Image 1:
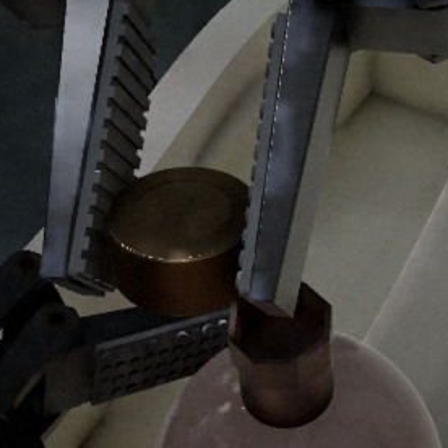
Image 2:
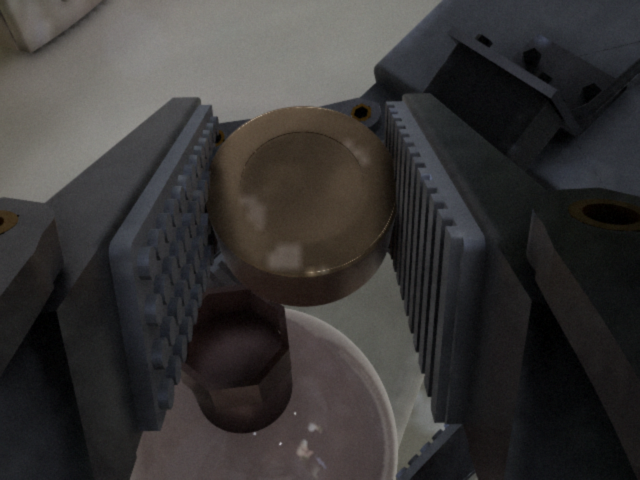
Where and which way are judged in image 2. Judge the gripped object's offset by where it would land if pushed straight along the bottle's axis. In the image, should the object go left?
Yes
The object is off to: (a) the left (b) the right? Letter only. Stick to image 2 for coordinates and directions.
b
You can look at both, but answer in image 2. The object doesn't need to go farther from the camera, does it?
No, it doesn't.
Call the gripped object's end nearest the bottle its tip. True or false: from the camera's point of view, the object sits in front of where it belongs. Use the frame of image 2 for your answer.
False
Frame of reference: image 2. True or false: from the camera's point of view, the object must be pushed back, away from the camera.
False
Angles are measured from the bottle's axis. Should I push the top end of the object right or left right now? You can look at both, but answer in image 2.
Right
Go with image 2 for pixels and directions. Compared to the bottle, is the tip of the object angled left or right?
Right.
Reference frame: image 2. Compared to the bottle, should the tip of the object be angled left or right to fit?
Left.
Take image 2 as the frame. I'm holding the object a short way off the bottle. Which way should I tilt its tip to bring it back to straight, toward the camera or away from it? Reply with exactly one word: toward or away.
toward
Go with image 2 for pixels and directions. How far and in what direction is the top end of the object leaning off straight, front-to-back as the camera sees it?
10° toward the camera
